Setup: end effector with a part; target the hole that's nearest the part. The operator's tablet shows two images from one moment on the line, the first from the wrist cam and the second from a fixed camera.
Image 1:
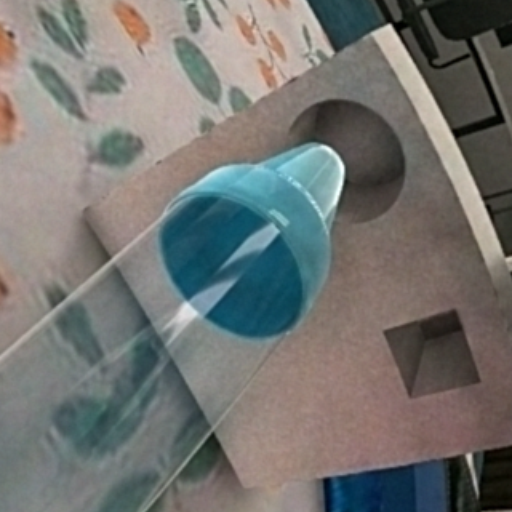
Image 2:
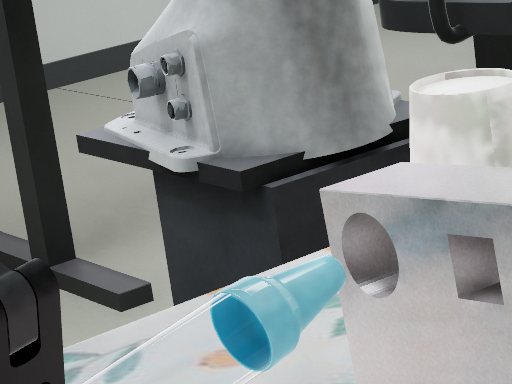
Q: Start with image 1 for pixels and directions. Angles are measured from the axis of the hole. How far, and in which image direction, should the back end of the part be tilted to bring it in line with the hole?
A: 4° to the right
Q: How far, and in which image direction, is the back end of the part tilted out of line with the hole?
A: 4° to the left
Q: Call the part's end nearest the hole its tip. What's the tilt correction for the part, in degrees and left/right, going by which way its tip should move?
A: 4° left
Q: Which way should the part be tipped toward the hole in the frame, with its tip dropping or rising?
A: dropping
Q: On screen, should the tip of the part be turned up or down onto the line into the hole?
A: down
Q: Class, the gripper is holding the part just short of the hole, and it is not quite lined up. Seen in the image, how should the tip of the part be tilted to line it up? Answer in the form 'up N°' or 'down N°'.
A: down 11°
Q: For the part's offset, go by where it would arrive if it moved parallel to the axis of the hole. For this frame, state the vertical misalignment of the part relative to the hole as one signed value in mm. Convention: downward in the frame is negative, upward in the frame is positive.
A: +1.2 mm
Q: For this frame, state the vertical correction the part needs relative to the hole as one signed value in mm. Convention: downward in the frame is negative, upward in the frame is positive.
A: -1.2 mm
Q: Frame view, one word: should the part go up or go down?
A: down
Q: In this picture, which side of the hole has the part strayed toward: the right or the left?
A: It has strayed toward the left.
